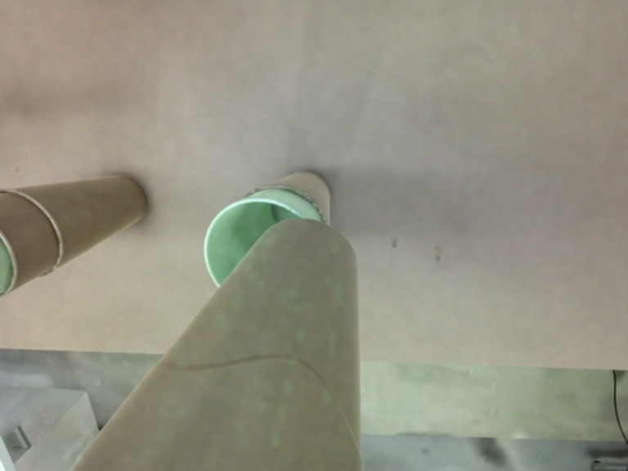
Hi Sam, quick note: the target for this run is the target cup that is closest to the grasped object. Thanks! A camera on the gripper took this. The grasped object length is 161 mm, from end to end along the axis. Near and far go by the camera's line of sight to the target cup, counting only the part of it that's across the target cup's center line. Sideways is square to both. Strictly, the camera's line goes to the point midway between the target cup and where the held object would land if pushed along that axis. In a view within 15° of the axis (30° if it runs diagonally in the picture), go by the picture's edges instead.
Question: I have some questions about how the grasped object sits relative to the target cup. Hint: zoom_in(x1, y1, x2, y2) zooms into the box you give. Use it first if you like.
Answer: zoom_in(150, 81, 540, 471)
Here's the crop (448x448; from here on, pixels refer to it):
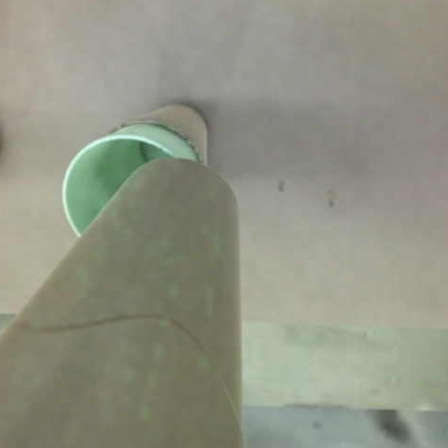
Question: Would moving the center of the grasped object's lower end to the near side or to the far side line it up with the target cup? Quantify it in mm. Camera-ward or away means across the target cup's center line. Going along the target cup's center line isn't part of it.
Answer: Far side, 24 mm
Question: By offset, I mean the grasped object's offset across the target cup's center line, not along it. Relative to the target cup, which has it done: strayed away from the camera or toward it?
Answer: toward
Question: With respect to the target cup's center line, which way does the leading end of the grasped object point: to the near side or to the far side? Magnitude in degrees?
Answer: Near side, 11°
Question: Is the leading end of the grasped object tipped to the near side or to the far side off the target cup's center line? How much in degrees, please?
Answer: Near side, 11°
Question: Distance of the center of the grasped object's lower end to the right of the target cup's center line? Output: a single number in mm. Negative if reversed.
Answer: 28
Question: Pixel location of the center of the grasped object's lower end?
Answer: (179, 209)
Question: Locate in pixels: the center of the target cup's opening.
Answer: (129, 203)
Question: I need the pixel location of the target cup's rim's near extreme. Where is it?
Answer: (157, 147)
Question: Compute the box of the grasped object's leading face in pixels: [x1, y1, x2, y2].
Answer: [122, 156, 239, 255]
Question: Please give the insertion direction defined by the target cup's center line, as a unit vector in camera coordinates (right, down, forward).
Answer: [0.12, -0.32, 0.94]
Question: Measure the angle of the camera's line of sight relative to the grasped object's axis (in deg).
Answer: 36°
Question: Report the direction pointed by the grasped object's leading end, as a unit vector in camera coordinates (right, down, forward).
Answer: [0.17, -0.48, 0.86]
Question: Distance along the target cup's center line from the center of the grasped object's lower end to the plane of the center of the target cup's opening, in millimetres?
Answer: 24 mm
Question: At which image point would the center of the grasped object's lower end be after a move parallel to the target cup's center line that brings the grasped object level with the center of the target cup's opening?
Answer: (185, 194)
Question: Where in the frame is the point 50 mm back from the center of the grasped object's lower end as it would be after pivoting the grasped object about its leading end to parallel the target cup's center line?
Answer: (163, 255)
